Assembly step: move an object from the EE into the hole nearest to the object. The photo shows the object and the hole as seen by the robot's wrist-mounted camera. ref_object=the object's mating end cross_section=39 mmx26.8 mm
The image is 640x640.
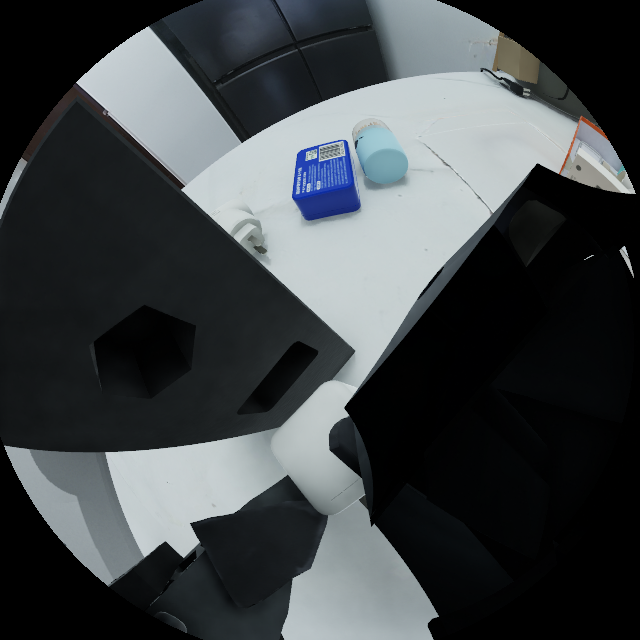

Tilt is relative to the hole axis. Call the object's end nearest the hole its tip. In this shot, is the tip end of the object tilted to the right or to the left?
It's tilted to the right.
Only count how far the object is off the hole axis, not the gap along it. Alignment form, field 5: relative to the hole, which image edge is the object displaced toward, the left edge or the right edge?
Right edge
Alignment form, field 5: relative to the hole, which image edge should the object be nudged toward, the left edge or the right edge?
Left edge
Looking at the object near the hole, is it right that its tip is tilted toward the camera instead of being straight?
No
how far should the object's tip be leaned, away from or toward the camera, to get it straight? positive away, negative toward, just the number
-9°
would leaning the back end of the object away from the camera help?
yes
